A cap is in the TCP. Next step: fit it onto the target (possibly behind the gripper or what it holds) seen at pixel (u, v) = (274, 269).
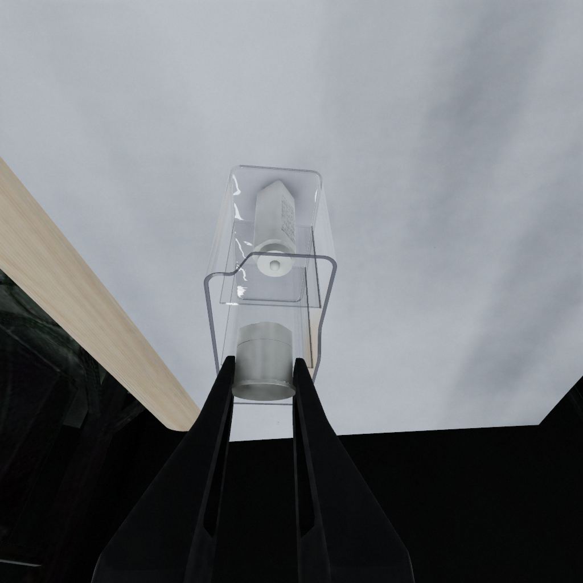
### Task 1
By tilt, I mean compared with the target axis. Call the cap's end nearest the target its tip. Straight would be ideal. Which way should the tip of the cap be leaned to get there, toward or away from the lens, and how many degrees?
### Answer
Away from the lens, 11.7°
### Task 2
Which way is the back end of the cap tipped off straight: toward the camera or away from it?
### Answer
The back end is tipped away from the camera.
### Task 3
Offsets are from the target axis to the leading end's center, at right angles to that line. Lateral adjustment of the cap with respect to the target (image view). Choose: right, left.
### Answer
Right
